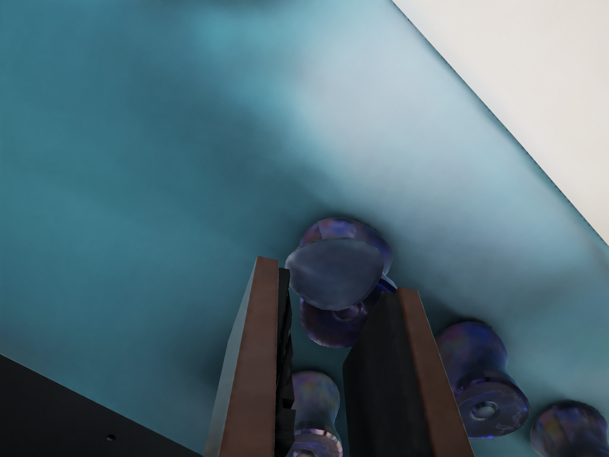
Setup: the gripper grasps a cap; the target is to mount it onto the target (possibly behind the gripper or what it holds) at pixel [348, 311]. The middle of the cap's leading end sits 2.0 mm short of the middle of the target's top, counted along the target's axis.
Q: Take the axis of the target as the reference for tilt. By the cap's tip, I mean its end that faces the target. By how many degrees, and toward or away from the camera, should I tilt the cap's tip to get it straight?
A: 7 degrees, away from the camera.
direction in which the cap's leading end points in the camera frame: [-0.03, -0.63, 0.78]
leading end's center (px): [334, 271]
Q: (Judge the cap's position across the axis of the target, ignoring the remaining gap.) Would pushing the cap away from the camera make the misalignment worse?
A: No
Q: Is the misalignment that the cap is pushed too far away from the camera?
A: No
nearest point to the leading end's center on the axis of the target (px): [348, 317]
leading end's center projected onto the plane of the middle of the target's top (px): [333, 266]
